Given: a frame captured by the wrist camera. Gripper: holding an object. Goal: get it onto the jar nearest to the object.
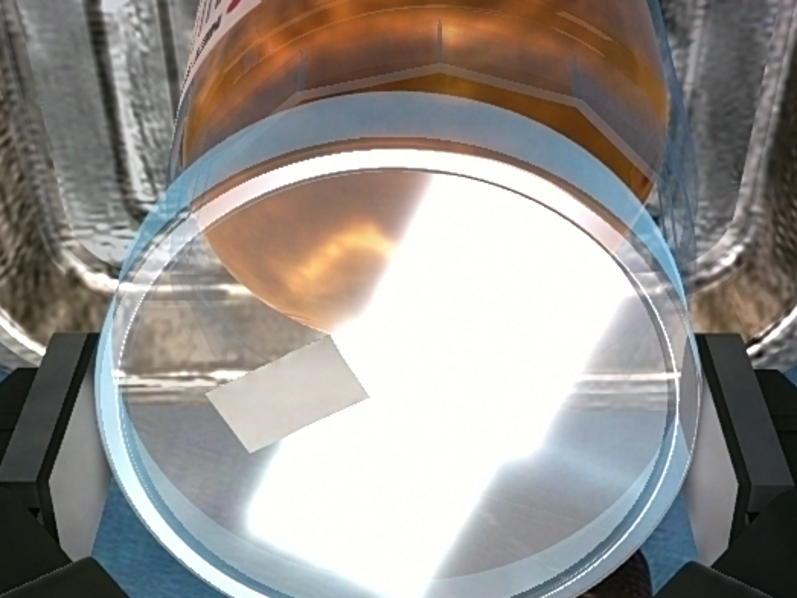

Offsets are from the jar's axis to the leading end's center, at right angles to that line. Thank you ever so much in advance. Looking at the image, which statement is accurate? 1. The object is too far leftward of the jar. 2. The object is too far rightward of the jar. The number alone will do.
1
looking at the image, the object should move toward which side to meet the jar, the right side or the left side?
the right side
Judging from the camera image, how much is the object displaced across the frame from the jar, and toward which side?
4.6 mm toward the left
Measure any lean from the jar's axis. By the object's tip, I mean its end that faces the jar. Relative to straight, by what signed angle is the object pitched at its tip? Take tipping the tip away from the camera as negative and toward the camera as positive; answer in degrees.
-12°
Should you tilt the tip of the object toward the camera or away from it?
toward
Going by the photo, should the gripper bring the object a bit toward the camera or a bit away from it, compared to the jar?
A bit toward the camera, 3.0 mm.
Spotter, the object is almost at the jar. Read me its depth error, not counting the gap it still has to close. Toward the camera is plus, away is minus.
-3.0 mm
